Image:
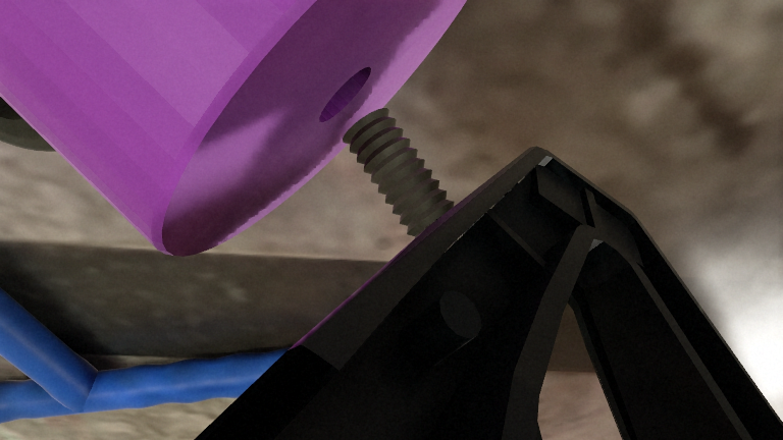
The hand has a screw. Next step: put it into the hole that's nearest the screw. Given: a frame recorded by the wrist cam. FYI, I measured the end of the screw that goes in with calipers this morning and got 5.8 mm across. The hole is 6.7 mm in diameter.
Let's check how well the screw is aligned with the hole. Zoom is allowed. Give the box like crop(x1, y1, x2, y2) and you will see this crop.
crop(230, 0, 500, 270)
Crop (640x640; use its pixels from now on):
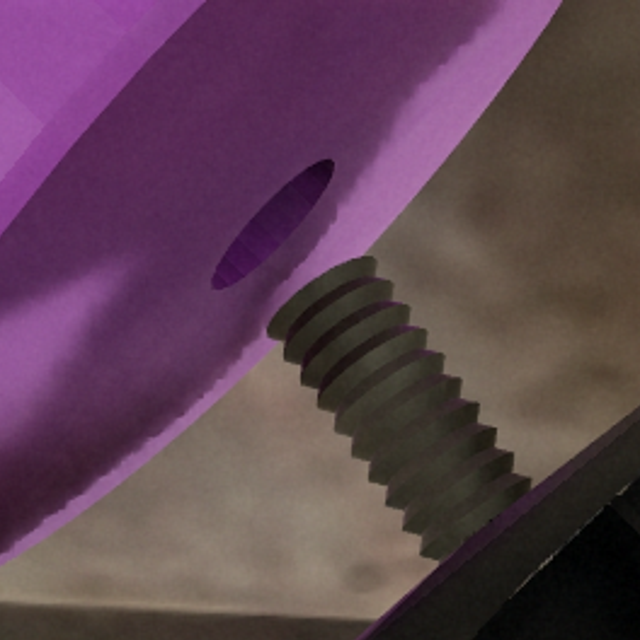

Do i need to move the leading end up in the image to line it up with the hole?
yes

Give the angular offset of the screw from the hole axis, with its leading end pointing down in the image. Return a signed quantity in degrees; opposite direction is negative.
-10

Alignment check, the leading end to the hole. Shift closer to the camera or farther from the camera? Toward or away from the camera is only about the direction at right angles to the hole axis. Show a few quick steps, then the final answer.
Leading end at (312, 284), hole at (273, 225)
Gap along the axis ≈ 1.5 mm
Pushed straight in, it lands at (288, 260)
Its miss has a component of 34.7 px farther from the camera
Scale that way ≈ 5.16 px/mm
Offset = 34.7 / 5.16 = 6.7 mm
Answer: closer

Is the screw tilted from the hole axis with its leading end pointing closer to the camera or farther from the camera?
farther

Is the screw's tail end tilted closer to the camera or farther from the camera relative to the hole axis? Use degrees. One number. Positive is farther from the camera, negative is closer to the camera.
-9

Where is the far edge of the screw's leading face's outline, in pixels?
(325, 299)

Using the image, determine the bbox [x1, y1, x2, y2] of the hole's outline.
[211, 158, 334, 289]

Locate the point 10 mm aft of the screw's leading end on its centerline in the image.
(442, 469)

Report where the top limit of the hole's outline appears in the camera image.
(334, 160)

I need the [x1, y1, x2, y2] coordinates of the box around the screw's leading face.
[256, 240, 367, 325]

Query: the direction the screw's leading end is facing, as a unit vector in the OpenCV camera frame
[-0.56, -0.82, 0.13]

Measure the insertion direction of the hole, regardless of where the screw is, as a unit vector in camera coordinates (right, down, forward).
[-0.72, -0.70, 0.01]

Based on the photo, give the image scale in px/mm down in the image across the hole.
26.2

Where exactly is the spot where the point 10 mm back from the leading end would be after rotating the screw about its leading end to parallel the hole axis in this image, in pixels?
(476, 443)
